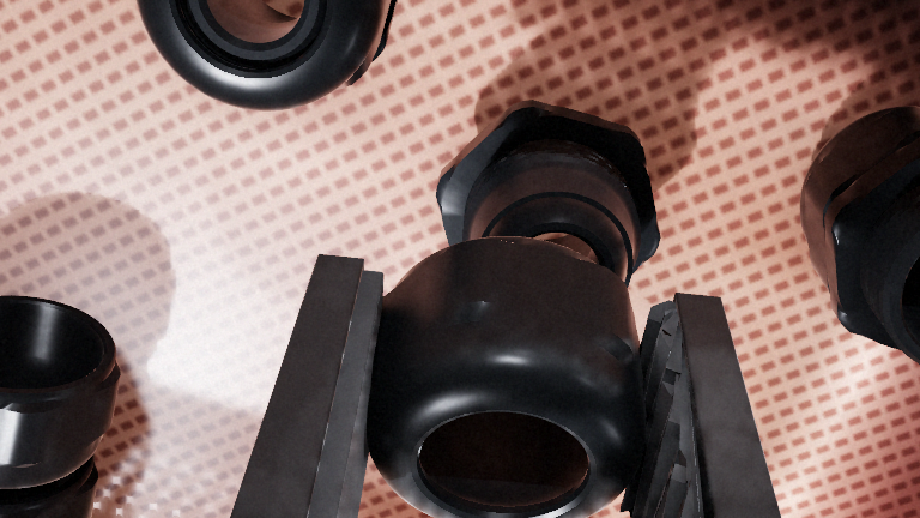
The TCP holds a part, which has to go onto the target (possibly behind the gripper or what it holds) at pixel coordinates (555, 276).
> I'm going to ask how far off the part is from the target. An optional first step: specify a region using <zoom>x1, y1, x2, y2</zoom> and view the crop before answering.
<zoom>310, 108, 720, 518</zoom>
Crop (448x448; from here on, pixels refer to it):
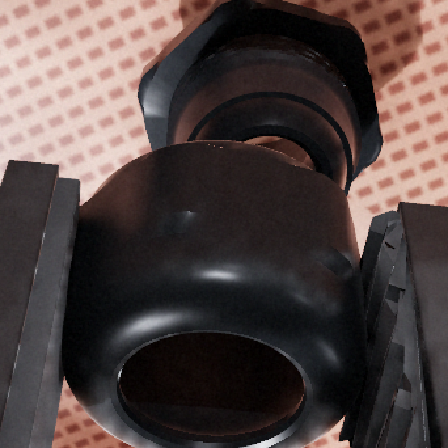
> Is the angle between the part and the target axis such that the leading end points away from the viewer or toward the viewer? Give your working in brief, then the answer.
Leading end at [217, 241]
20 mm back along its center line: [212, 354]
If it were straight, that would be at [218, 320]
The difference has a component of 37.4 px away from the viewer
At about 6.74 px/mm, that's 37.4 / 6.74 = 5.5 mm
Its tail end leans asin(5.5 / 20) = 16° that way, so its leading end points toward the viewer
So: Toward
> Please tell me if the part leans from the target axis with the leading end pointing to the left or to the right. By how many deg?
Right, 3°
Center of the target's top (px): [267, 184]
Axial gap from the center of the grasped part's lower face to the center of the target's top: 18.4 mm
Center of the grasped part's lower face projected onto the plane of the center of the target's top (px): [216, 184]
